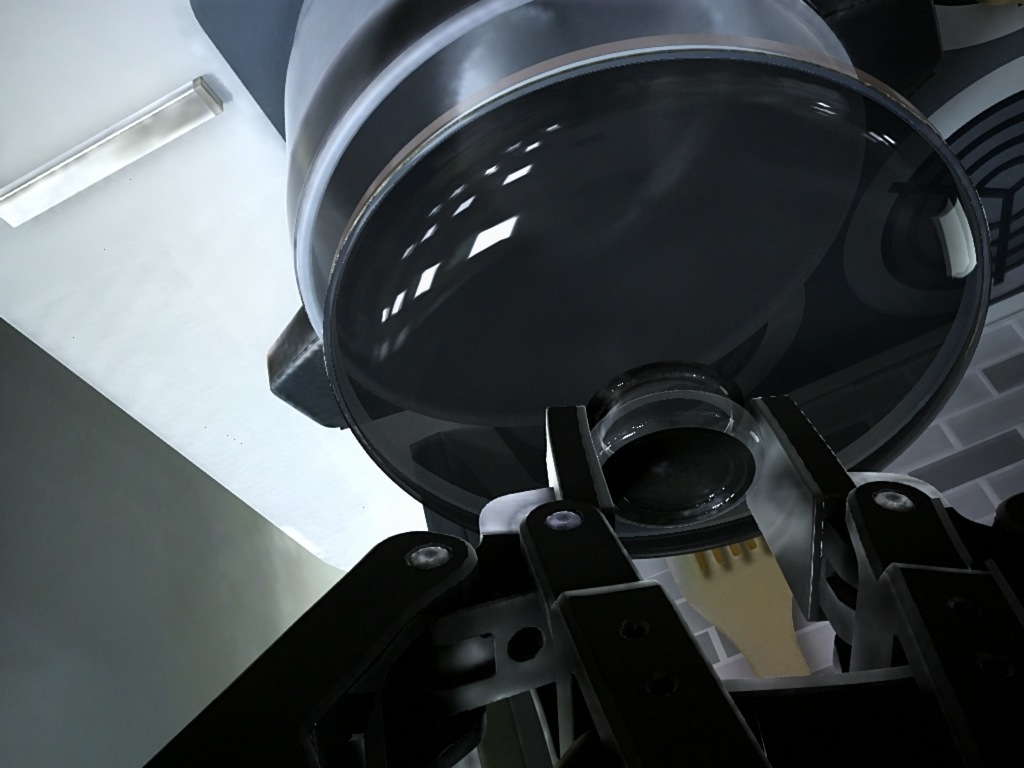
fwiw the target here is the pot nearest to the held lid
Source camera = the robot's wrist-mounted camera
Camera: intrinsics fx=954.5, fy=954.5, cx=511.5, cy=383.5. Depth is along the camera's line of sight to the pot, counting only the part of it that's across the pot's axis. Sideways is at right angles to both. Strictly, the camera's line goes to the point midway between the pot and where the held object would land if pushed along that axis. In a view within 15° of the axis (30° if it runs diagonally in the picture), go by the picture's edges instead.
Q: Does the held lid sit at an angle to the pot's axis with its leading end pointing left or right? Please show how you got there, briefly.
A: Leading end at (647, 336)
30 mm back along its center line: (671, 455)
If it were straight, that would be at (705, 459)
The difference has a component of 29.1 px left
At about 5.76 px/mm, that's 29.1 / 5.76 = 5.1 mm
Its rear end leans asin(5.1 / 30) = 10° that way, so its leading end points right
Answer: Right
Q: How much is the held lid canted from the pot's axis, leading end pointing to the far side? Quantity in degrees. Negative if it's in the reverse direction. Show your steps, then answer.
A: If it were straight, the held lid would be seen about 53° from end-on
It's seen about 44° from end-on
Its rear end leans 53 - 44 = 9° to the near side, so its leading end points to the far side
Answer: 9
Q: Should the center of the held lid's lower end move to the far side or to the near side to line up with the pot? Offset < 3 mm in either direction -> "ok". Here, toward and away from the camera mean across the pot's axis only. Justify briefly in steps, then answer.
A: Leading end at (647, 336), pot at (592, 246)
Gap along the axis ≈ 28.4 mm
Pushed straight on, it lands at (602, 241)
Its miss has a component of 0.4 px to the near side
Scale that way ≈ 3.23 px/mm
Offset = 0.4 / 3.23 = 0.1 mm
Answer: ok
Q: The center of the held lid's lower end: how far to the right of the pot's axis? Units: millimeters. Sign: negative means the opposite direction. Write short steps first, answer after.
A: Leading end at (647, 336), pot at (592, 246)
Gap along the axis ≈ 28.4 mm
Pushed straight on, it lands at (602, 241)
Its miss has a component of 10.9 px right
Scale that way ≈ 4.72 px/mm
Offset = 10.9 / 4.72 = 2.3 mm
Answer: 2.3
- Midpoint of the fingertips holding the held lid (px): (665, 451)
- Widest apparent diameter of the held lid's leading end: 661 px
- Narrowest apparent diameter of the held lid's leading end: 478 px
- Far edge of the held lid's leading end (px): (718, 508)
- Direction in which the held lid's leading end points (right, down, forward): [-0.04, -0.72, 0.69]
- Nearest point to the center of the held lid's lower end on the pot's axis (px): (636, 342)
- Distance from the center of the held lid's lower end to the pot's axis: 2.3 mm
